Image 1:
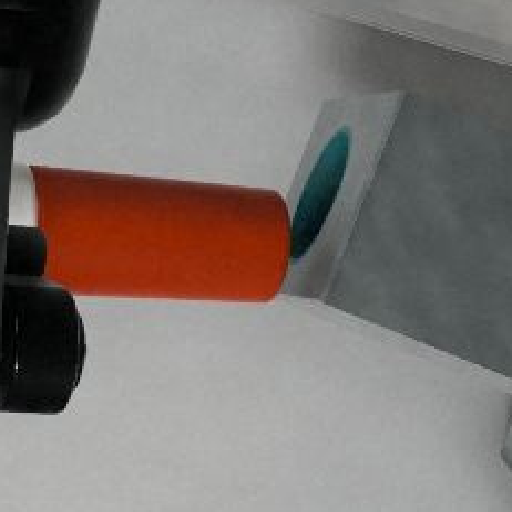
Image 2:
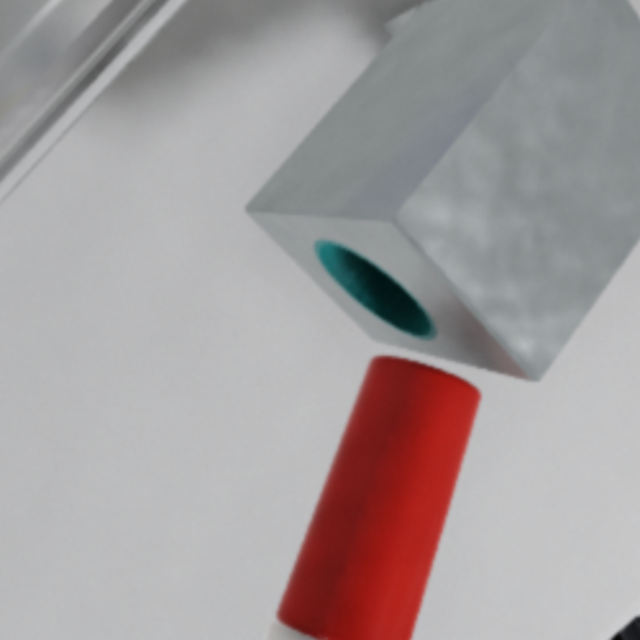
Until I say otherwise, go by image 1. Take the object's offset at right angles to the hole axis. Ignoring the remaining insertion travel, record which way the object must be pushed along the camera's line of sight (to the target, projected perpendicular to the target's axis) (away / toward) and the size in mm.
Away, 8.9 mm

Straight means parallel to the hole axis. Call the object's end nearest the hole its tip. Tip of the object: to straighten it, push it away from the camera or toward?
Toward

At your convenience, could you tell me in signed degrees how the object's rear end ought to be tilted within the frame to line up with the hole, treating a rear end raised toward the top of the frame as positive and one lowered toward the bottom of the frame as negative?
+17°

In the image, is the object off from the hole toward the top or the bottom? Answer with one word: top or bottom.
bottom

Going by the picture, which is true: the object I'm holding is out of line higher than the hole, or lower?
lower
